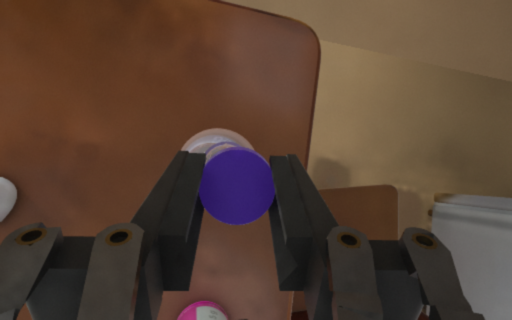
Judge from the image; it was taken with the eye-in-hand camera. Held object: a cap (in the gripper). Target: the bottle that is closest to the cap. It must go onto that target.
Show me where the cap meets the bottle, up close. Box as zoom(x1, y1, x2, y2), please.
zoom(180, 110, 320, 250)
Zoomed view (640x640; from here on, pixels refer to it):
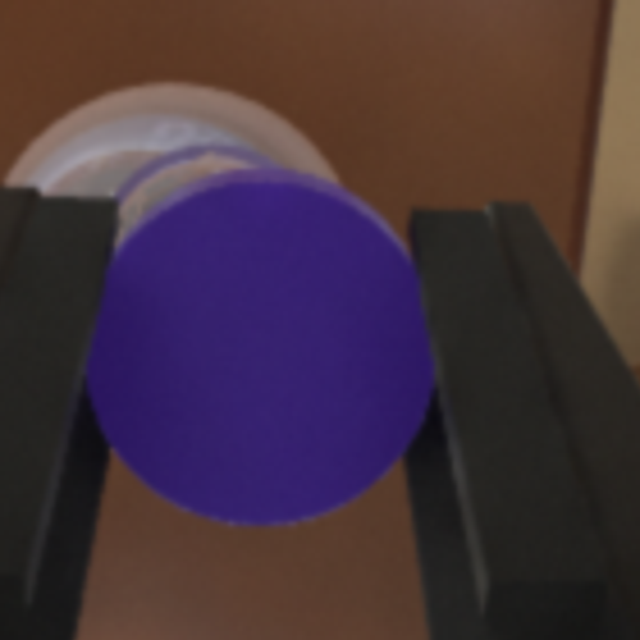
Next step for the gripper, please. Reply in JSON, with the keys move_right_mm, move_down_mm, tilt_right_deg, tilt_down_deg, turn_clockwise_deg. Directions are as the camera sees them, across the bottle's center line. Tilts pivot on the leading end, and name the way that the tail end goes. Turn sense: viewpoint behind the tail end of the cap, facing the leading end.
{"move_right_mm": 0.2, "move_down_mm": -7.8, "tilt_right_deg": 8, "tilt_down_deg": -9, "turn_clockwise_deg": 0}
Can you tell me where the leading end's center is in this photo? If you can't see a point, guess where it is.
[261, 333]
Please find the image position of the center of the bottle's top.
[222, 262]
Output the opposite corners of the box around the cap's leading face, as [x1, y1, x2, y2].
[93, 167, 427, 495]
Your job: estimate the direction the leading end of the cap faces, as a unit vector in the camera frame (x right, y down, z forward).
[-0.06, -0.11, 0.99]
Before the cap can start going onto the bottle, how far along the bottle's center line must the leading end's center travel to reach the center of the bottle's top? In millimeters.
Unclear when looking along the axis: roughly 32 to 49 mm. A look from the side would help.
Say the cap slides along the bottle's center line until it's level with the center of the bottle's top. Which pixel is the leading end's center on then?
[220, 325]
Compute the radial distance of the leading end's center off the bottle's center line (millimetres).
7.8 mm
